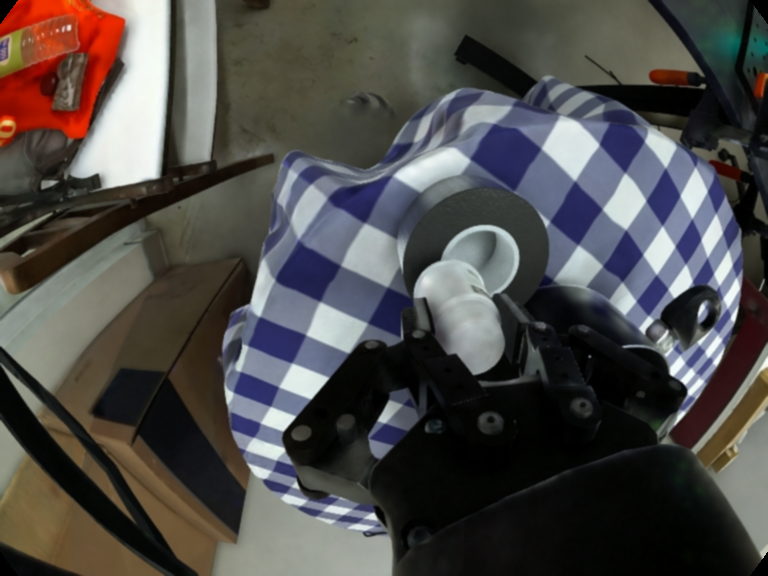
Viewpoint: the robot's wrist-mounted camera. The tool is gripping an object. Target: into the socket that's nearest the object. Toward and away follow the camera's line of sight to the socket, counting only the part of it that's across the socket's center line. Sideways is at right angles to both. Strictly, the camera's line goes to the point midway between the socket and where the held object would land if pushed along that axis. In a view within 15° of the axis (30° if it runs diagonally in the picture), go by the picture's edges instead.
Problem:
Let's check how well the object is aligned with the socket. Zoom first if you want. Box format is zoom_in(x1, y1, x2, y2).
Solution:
zoom_in(260, 210, 530, 480)
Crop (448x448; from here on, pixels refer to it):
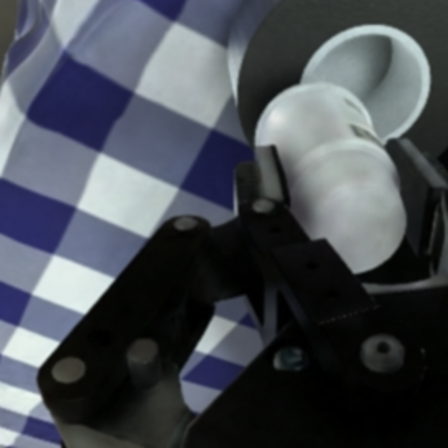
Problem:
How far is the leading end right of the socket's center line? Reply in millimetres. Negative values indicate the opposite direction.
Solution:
-27
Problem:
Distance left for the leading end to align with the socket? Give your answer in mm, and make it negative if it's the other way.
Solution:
-27
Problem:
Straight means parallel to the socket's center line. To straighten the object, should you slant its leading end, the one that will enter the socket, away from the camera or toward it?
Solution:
toward
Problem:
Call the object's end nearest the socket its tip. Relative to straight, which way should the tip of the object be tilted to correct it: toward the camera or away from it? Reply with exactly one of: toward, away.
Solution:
toward
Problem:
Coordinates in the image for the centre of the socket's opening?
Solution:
[366, 91]
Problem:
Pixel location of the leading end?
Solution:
[313, 138]
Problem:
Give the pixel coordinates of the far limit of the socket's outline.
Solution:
[388, 135]
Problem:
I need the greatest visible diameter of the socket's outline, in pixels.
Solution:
120
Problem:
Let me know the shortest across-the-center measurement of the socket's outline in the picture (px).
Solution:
103
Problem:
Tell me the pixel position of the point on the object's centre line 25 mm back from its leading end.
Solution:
[326, 165]
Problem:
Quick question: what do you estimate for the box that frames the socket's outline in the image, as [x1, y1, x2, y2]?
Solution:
[307, 34, 422, 143]
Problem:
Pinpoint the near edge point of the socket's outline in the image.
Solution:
[341, 42]
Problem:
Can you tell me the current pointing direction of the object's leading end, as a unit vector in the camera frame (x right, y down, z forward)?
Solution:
[0.02, -0.34, 0.94]
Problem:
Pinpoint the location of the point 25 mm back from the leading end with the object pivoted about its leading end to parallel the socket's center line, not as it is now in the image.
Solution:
[329, 176]
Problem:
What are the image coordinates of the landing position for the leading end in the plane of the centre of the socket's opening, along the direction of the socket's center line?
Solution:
[305, 118]
